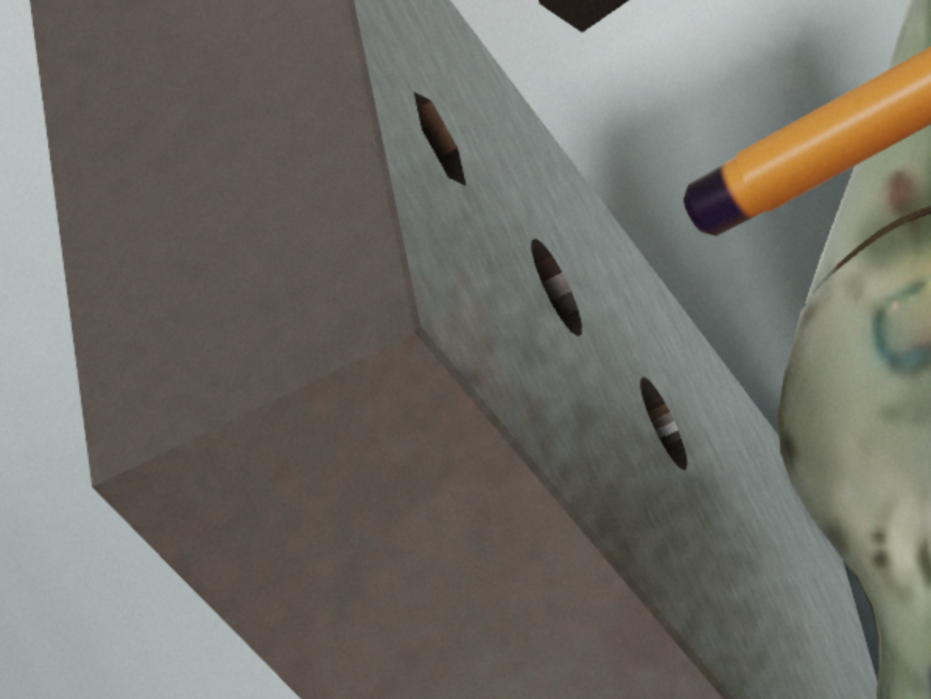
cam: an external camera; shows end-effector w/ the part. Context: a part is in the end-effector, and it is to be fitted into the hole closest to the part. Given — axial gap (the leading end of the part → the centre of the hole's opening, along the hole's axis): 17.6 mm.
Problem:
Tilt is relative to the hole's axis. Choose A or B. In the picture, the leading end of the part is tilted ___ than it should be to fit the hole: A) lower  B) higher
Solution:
A
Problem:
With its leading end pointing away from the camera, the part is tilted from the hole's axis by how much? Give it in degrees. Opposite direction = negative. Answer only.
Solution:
5
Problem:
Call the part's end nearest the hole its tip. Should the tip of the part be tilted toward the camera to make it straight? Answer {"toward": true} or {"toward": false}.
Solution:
{"toward": true}
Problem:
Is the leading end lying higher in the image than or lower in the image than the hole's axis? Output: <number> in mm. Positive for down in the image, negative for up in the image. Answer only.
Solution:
-0.7
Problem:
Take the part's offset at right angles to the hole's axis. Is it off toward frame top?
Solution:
Yes
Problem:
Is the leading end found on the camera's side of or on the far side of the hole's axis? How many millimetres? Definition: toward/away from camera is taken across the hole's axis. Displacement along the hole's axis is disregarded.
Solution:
0.4 mm to the camera's side
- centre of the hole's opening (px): (556,287)
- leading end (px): (694,214)
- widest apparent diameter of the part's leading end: 59 px
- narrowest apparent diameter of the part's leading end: 16 px
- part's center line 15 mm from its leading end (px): (810,151)
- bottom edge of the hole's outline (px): (580,336)
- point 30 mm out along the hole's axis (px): (797,172)
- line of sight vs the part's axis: 74 degrees
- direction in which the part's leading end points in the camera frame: [-0.83, 0.45, 0.33]
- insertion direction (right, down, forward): [-0.88, 0.41, 0.24]
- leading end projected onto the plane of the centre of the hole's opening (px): (553,281)
